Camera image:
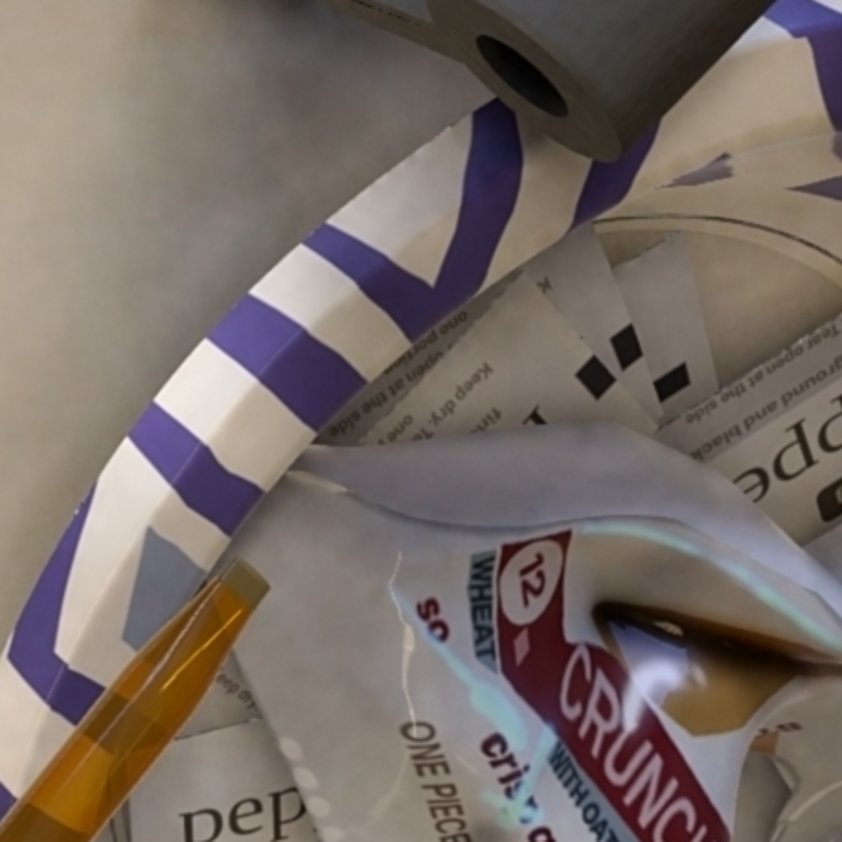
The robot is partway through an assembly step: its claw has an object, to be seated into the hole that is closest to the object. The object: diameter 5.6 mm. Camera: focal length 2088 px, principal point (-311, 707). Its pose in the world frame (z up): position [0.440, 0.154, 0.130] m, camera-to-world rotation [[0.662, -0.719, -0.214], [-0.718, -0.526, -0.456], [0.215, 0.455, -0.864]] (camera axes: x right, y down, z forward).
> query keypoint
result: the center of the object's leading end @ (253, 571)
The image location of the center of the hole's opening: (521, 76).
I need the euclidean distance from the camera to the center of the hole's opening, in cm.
15.2 cm

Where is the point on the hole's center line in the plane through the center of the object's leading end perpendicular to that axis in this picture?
(144, 472)

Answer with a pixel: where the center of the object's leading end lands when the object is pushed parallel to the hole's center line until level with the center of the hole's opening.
(640, 178)

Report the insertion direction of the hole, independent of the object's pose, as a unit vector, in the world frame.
[1.00, 0.00, 0.00]

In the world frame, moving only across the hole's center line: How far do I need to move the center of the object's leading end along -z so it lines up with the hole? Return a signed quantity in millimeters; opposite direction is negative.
5.7

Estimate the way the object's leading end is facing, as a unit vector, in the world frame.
[0.98, -0.04, -0.22]

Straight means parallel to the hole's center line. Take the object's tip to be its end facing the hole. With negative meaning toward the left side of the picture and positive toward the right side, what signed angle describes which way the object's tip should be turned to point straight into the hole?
+5°

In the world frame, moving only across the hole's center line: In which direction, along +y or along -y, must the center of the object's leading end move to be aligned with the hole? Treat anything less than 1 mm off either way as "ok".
+y

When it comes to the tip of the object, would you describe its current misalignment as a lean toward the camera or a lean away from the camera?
Away

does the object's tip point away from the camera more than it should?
yes

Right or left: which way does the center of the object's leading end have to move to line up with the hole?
Left
